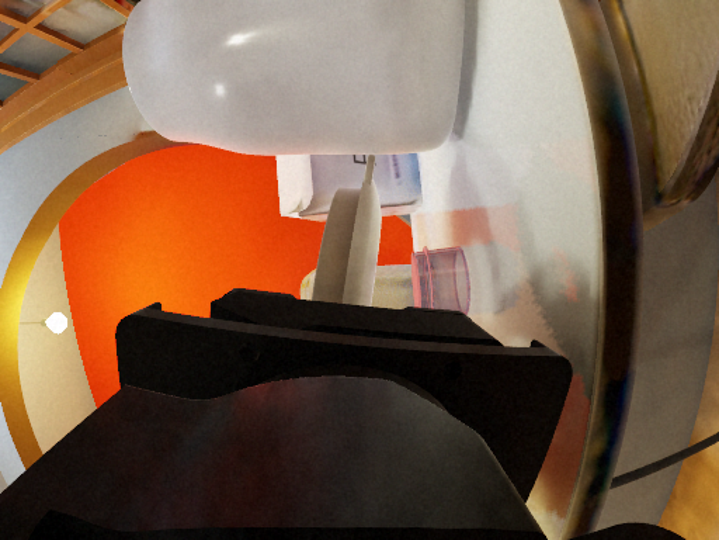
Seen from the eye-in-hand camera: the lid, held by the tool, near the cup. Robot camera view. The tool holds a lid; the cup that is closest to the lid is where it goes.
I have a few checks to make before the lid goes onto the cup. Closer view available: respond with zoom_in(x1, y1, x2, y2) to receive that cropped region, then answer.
zoom_in(270, 160, 510, 400)
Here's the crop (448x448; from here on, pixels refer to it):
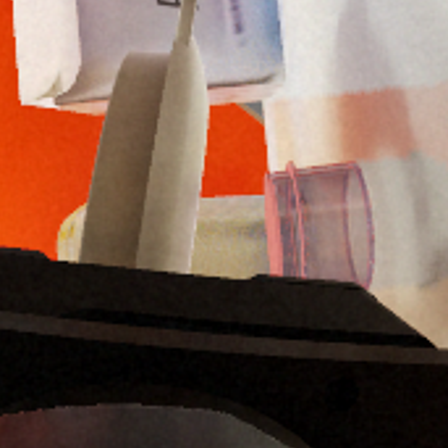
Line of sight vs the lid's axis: 88.2°
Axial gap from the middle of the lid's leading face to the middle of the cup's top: 28.1 mm
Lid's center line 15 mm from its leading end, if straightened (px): (138, 261)

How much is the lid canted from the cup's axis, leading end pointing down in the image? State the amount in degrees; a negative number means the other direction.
13.3

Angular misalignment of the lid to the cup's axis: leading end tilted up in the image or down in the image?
Down

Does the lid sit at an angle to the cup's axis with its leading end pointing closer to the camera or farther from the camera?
Farther

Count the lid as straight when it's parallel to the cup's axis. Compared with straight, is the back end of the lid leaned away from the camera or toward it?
Toward the camera
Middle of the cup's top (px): (270, 235)
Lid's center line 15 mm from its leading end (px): (138, 250)
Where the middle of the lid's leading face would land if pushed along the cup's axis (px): (272, 249)
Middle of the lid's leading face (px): (185, 257)

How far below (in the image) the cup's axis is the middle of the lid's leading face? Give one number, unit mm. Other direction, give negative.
4.7

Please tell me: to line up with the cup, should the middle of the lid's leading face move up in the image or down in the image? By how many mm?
4.7 mm up
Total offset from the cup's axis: 5.8 mm
